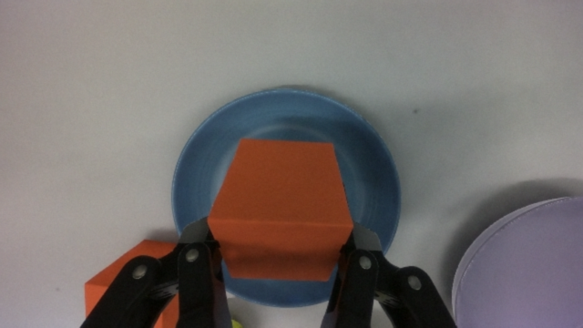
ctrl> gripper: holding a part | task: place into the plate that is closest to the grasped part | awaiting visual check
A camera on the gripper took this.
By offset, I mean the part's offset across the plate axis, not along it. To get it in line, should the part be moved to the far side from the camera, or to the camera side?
To the far side from the camera, 34.8 mm.
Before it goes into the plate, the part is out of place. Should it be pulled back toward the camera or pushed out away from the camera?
Pushed out
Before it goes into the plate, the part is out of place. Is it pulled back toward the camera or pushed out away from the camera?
Pulled back
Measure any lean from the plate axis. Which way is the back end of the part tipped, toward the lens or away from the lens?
Away from the lens
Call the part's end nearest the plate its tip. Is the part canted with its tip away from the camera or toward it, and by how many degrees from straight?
Tip toward the camera, 30.7°
